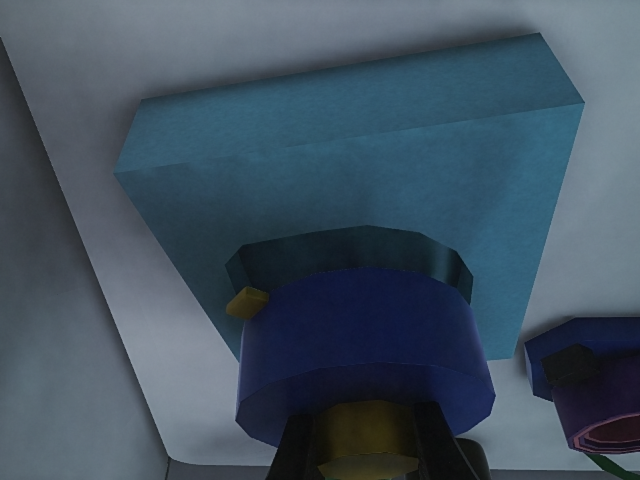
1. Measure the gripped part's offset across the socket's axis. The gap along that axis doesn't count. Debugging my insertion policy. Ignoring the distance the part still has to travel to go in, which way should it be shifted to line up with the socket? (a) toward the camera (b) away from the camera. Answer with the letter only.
a
